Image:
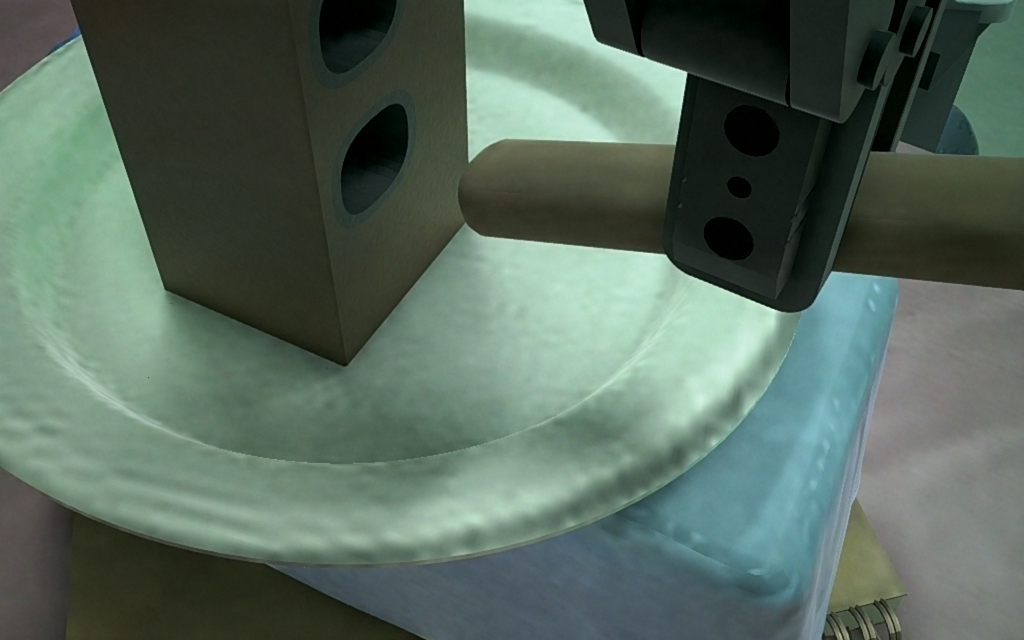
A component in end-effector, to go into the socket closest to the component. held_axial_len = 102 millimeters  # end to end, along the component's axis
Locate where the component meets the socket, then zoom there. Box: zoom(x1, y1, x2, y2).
zoom(270, 0, 810, 540)
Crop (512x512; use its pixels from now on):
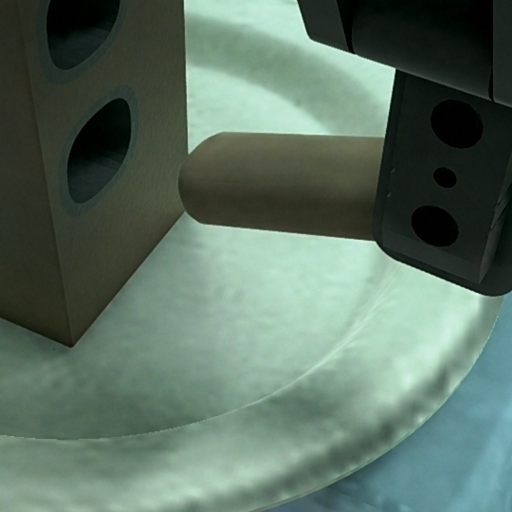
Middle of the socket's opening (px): (100,150)
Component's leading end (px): (206,176)
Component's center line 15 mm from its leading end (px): (278,181)
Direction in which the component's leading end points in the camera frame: [-0.81, -0.12, 0.57]
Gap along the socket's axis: 22.1 mm
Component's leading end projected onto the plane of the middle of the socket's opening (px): (100,139)

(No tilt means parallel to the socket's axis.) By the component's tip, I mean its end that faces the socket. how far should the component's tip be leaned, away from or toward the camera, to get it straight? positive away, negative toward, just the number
-15.9°

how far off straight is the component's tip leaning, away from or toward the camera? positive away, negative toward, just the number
+15.9°

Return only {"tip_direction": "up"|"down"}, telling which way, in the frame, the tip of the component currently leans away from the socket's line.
{"tip_direction": "down"}

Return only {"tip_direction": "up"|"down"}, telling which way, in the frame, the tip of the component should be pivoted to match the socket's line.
{"tip_direction": "up"}

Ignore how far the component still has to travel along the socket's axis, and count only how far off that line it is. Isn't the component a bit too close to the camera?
Yes

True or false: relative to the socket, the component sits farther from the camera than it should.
False

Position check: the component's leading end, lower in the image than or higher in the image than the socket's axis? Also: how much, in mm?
1.9 mm higher

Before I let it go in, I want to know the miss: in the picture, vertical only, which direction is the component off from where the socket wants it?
Up
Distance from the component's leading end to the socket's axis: 2.3 mm
